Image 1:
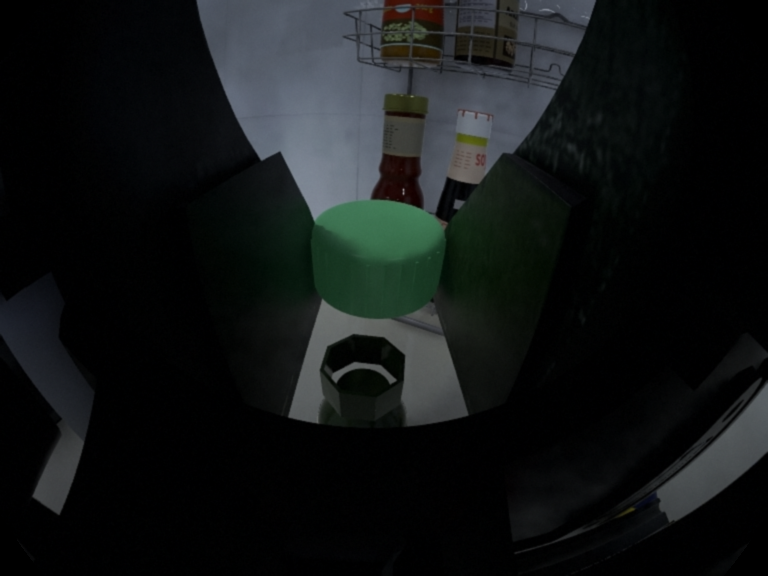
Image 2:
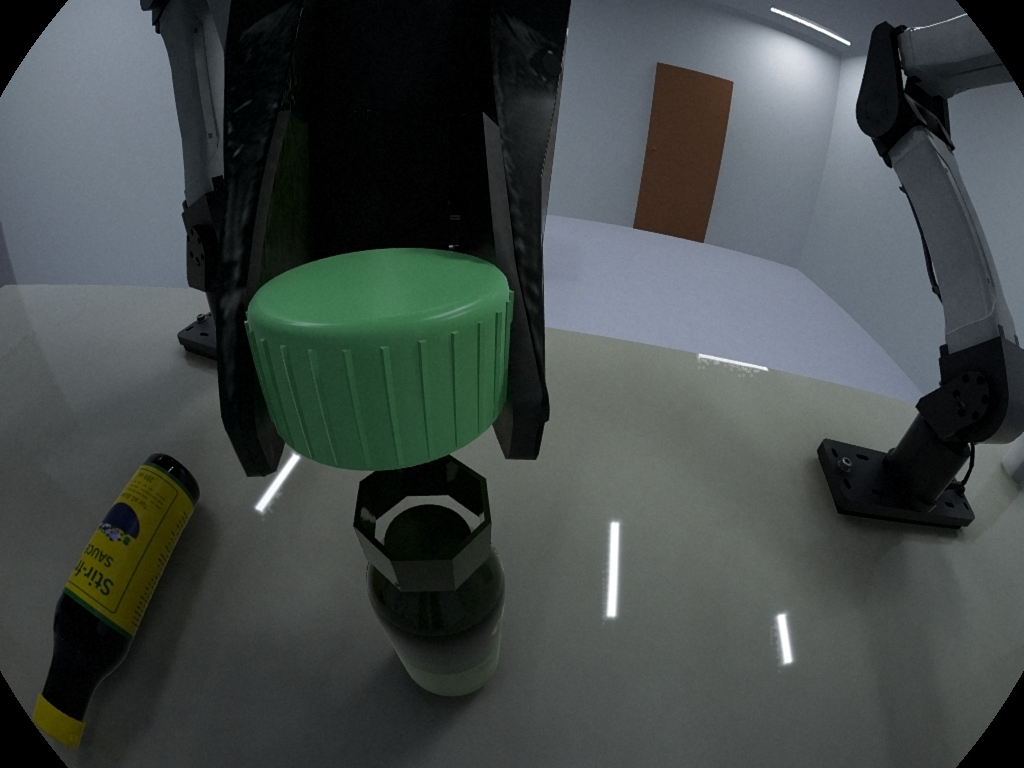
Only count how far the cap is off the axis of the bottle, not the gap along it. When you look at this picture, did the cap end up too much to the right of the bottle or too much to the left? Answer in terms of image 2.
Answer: left
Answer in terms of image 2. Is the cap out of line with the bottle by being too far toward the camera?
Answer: Yes
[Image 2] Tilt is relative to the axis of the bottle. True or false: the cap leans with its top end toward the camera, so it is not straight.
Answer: False
